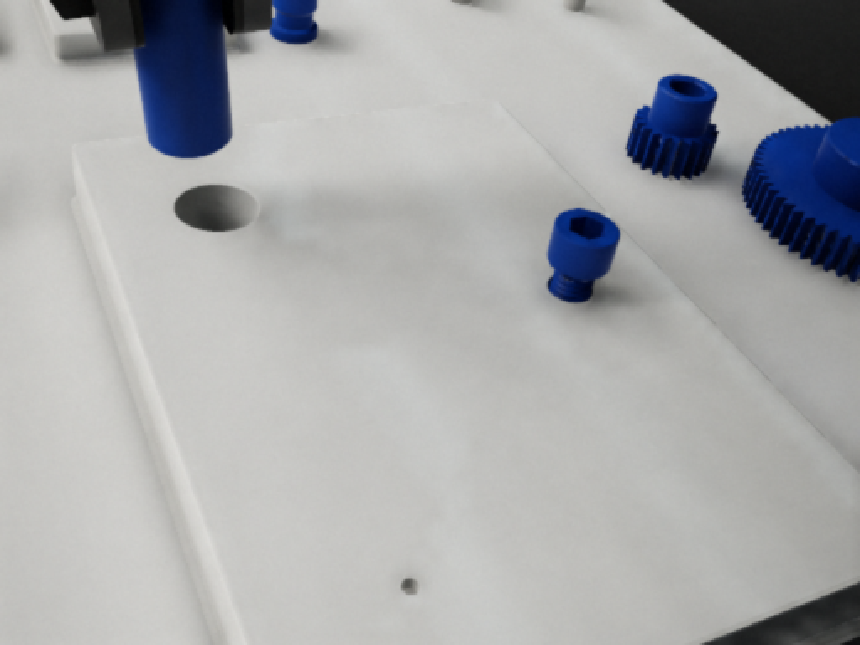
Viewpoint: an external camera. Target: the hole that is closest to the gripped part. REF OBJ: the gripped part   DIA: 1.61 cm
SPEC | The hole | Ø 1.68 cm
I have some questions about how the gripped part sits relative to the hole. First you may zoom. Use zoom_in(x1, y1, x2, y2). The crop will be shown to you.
zoom_in(0, 0, 390, 390)
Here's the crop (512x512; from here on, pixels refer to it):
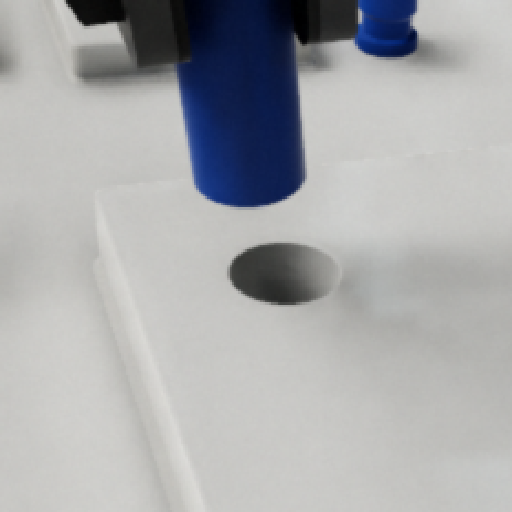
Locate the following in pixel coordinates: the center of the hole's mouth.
(285, 272)
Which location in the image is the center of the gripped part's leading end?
(250, 177)
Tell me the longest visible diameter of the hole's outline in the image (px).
112 px
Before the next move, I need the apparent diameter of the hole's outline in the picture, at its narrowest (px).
61 px
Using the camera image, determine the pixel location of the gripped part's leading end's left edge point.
(193, 179)
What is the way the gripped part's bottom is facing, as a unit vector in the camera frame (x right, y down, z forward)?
[-0.07, 0.70, 0.71]
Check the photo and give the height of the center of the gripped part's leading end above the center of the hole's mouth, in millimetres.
16 mm
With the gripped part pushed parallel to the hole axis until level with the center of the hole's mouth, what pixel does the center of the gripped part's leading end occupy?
(253, 270)
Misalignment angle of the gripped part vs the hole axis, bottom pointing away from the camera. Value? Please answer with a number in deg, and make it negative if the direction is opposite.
5
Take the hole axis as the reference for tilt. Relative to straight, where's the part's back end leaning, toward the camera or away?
It's leaning toward the camera.
